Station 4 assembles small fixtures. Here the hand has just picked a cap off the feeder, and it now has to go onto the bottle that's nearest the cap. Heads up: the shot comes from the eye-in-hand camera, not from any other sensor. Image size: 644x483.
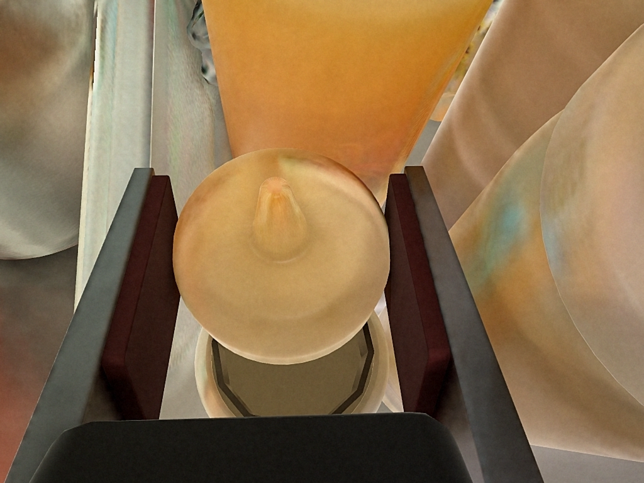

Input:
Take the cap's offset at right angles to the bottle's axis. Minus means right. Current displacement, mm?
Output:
2.1 mm

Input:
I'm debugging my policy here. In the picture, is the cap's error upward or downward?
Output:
Upward
